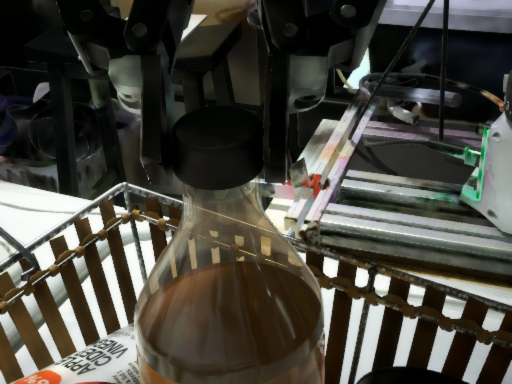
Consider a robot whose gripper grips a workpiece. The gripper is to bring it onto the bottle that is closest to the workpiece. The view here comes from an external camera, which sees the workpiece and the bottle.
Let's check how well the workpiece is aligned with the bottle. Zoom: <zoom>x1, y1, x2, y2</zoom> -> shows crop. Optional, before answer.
<zoom>140, 90, 280, 230</zoom>
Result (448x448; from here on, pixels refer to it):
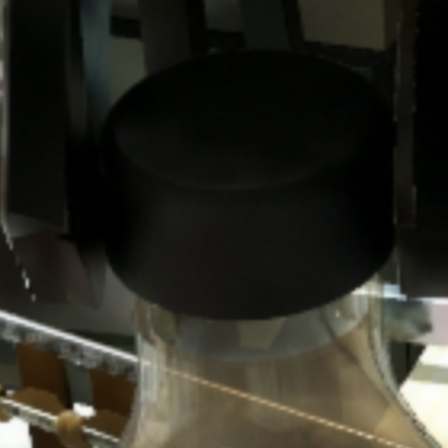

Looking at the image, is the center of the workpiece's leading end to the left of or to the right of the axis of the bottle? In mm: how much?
left, 0.1 mm

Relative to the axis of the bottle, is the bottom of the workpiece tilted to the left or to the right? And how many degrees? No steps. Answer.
left, 1.2°

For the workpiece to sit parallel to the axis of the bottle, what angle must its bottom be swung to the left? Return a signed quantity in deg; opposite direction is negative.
-1.2

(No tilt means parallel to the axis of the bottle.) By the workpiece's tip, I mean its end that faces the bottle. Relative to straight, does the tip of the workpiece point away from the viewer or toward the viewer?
away

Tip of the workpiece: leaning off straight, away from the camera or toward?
Away

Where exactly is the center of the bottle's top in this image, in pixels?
(259, 301)

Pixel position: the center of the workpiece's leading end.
(252, 235)

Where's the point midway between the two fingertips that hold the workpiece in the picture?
(244, 281)

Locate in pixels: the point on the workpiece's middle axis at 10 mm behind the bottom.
(247, 152)

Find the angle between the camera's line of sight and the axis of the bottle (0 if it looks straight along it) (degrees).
59.3°

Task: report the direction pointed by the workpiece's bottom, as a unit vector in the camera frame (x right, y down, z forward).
[0.02, 0.80, 0.60]

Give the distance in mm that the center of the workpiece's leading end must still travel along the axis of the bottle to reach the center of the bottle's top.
7.4 mm

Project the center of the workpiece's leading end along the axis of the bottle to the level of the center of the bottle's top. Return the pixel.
(258, 298)

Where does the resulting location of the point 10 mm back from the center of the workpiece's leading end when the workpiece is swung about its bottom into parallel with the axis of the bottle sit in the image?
(244, 147)
